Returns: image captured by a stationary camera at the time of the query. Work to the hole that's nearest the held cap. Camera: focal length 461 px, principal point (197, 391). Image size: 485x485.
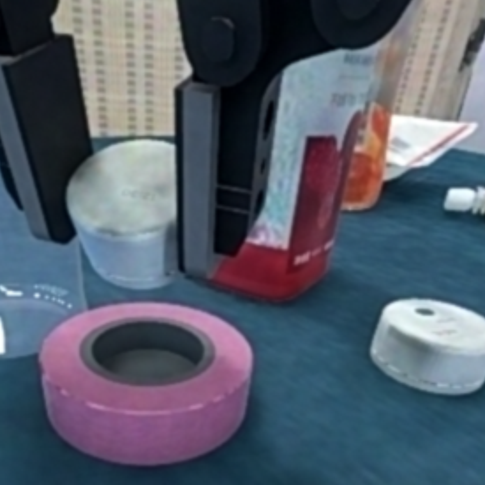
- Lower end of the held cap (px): (148, 241)
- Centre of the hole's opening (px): (148, 347)
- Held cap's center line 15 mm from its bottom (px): (136, 193)
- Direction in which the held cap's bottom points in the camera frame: [0.08, 0.44, 0.90]
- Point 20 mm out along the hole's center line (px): (148, 283)
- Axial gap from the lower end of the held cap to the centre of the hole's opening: 31.4 mm
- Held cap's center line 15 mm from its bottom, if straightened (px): (148, 178)
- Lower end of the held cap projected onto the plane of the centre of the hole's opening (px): (148, 346)
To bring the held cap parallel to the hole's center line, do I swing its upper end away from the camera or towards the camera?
Away
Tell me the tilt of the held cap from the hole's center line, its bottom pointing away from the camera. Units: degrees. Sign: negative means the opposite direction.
28
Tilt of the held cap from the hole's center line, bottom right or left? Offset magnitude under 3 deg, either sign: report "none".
Right
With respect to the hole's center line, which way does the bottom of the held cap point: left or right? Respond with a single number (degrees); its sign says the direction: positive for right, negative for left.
10
